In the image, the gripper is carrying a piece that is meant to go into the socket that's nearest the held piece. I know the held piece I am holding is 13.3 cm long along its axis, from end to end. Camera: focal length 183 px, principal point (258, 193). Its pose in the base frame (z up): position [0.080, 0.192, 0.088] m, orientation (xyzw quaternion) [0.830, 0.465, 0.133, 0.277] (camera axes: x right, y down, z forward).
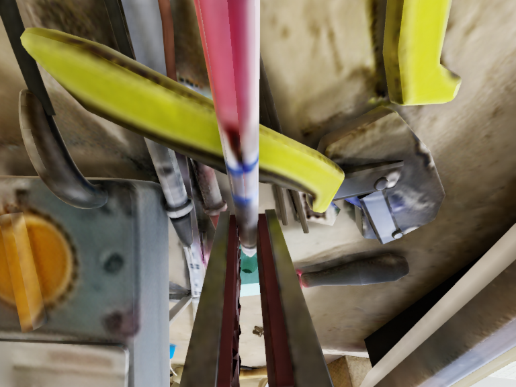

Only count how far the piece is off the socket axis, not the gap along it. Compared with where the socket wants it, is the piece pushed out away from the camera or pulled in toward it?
Pushed out
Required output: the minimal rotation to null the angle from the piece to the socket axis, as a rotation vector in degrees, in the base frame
[-1, 2, -5]
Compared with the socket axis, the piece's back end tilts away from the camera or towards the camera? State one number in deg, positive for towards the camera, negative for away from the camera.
-1
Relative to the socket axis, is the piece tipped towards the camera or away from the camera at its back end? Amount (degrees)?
Away, 1°
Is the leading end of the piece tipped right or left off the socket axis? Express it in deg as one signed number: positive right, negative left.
6
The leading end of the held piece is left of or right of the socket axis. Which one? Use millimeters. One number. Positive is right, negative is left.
0.0
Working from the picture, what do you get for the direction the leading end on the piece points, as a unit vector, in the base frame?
[0.80, -0.52, -0.30]
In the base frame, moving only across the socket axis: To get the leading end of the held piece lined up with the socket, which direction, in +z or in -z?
+z
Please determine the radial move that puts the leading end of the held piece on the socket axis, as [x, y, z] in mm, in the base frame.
[0.4, -0.7, 2.3]
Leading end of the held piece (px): (250, 255)
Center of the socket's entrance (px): (248, 263)
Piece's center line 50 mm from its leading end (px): (245, 196)
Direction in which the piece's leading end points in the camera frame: [0.00, 0.60, 0.80]
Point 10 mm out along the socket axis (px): (249, 258)
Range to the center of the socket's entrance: 10.1 cm
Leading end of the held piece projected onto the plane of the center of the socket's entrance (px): (249, 258)
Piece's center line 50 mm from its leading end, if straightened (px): (262, 200)
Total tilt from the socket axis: 6°
